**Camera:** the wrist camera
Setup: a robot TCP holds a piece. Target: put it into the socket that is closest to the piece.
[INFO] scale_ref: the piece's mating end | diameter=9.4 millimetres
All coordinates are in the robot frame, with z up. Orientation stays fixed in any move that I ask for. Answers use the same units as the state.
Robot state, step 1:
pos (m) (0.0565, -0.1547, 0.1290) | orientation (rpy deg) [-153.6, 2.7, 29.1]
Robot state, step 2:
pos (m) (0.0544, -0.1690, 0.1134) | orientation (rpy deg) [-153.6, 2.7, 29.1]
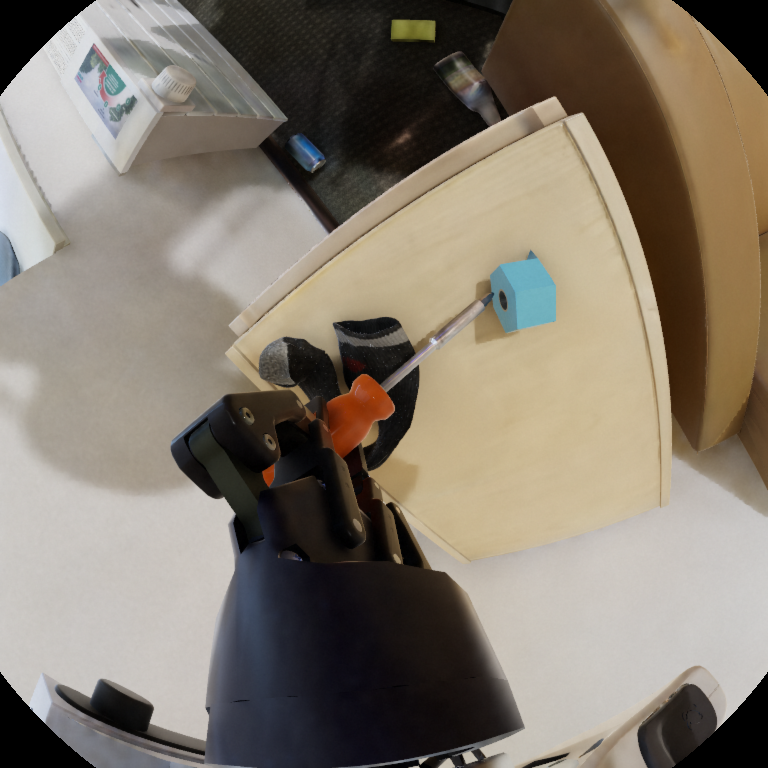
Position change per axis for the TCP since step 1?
(-0.0021, -0.0143, -0.0156)
